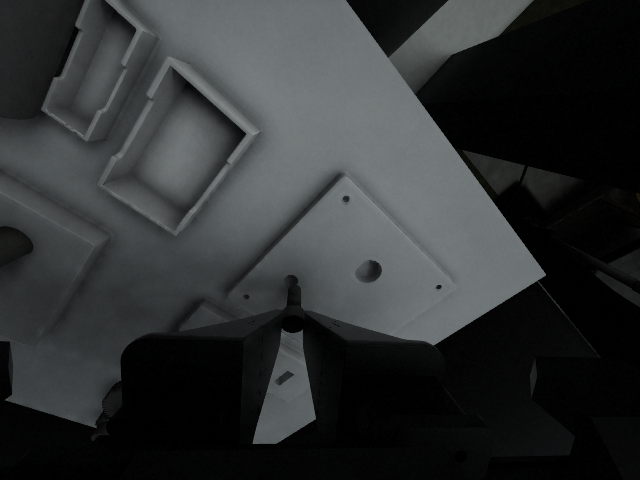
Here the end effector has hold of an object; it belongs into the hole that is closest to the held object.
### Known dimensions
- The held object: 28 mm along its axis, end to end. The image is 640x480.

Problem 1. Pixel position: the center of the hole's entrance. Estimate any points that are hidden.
(290, 281)
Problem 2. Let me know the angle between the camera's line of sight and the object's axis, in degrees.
38°
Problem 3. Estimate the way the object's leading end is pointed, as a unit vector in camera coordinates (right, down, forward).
[-0.06, -0.44, 0.89]
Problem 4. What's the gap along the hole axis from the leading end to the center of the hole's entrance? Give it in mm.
5.5 mm
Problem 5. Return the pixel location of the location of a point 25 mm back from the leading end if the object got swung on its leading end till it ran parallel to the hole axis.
(292, 320)
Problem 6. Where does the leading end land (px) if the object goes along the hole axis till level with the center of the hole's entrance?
(295, 284)
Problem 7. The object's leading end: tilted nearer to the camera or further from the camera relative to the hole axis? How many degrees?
further, 1°
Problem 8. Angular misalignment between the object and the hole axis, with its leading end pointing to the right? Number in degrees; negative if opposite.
-1
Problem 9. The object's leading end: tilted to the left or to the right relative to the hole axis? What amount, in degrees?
left, 1°
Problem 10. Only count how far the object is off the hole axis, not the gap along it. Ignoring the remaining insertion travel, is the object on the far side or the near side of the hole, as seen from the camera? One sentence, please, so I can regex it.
It is on the far side.
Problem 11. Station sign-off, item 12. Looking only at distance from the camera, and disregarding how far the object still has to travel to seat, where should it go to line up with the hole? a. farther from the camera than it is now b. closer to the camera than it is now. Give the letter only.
b
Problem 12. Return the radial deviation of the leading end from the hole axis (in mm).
3.8 mm
